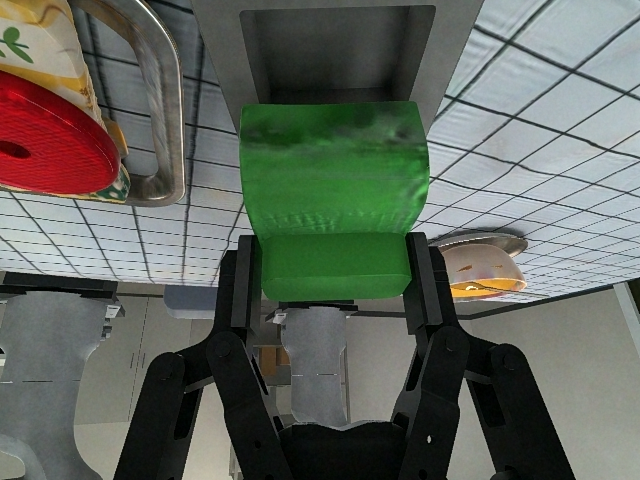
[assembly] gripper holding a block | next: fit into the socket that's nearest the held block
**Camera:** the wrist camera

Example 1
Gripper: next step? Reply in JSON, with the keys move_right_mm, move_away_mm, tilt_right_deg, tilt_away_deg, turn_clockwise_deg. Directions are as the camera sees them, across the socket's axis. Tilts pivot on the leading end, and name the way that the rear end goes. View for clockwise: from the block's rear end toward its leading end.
{"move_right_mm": 4.9, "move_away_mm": -16.9, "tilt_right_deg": -1, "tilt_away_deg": 6, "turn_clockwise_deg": -1}
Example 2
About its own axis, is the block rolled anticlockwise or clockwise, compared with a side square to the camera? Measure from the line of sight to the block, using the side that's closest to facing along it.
Clockwise
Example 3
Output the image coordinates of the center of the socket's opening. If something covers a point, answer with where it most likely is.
(334, 86)
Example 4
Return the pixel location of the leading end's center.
(327, 160)
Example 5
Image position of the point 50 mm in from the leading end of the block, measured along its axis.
(332, 263)
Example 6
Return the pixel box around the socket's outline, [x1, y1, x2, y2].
[236, 4, 438, 140]
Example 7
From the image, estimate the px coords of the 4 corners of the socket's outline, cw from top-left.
(236, 10), (438, 4), (398, 136), (267, 140)
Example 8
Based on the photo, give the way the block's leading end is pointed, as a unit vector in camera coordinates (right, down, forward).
[-0.04, -0.88, 0.47]
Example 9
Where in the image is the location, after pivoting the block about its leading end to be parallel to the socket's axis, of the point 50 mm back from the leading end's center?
(331, 267)
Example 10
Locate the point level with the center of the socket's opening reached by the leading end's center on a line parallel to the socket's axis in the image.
(325, 116)
